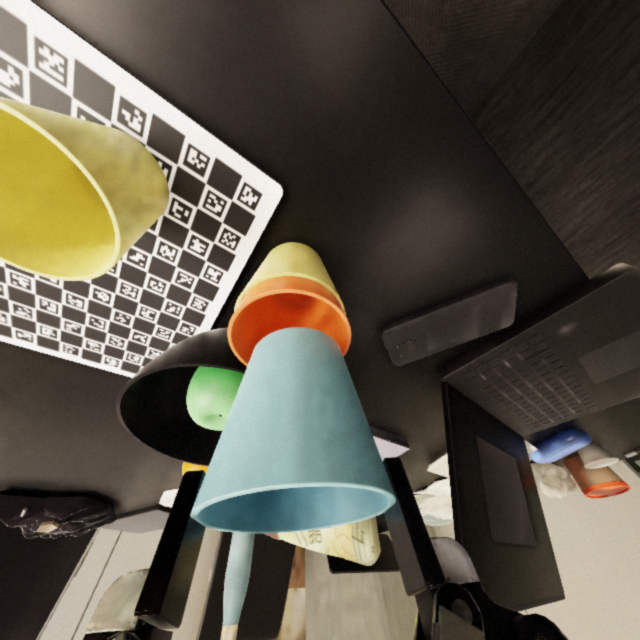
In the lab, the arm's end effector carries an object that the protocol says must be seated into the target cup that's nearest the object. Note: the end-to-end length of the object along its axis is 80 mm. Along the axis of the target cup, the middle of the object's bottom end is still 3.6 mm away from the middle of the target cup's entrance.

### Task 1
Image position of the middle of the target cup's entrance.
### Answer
(291, 341)

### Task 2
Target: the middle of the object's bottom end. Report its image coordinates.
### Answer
(297, 357)

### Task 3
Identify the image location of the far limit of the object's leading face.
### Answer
(296, 383)

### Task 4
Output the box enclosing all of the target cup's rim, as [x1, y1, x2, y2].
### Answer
[231, 293, 347, 377]

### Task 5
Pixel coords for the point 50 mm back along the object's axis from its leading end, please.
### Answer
(297, 436)

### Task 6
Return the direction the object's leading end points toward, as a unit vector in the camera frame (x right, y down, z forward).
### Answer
[-0.07, -0.65, 0.76]

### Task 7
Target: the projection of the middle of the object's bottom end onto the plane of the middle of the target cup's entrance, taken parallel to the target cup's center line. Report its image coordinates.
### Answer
(297, 353)

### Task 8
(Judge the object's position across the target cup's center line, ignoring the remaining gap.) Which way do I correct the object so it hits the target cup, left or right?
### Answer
left

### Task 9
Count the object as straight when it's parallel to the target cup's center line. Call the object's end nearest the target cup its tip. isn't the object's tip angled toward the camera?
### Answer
yes

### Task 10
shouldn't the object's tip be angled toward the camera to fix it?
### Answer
no

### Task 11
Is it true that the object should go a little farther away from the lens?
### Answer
No
